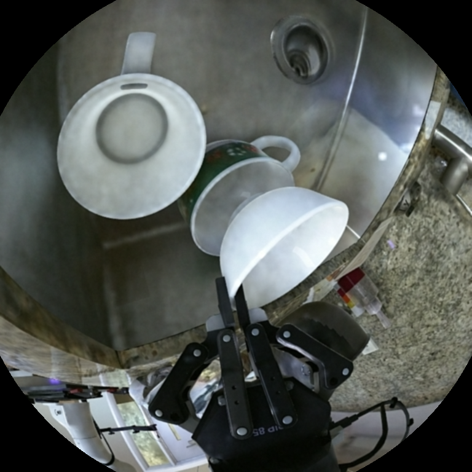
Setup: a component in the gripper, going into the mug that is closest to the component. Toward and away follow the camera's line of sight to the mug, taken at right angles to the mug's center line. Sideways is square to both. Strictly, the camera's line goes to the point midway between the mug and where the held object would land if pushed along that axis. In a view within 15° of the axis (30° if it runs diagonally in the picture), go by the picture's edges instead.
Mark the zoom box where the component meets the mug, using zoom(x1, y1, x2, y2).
zoom(90, 100, 310, 320)
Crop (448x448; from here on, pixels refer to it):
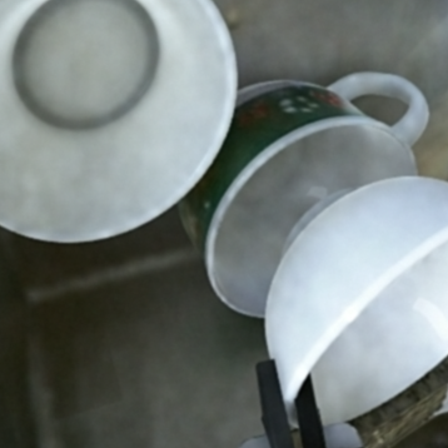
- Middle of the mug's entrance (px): (325, 233)
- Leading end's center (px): (336, 241)
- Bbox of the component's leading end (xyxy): [279, 186, 386, 288]
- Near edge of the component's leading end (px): (308, 208)
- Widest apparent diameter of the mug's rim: 233 px
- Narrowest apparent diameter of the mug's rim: 149 px
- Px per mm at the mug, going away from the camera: 1.3
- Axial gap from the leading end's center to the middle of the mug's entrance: 0.3 cm
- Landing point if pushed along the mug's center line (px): (333, 237)
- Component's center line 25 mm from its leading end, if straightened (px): (366, 274)
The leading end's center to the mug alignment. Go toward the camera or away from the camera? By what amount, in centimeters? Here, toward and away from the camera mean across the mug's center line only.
0.6 cm toward
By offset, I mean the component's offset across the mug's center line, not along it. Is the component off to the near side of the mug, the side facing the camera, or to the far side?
far
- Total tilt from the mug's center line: 1 degree
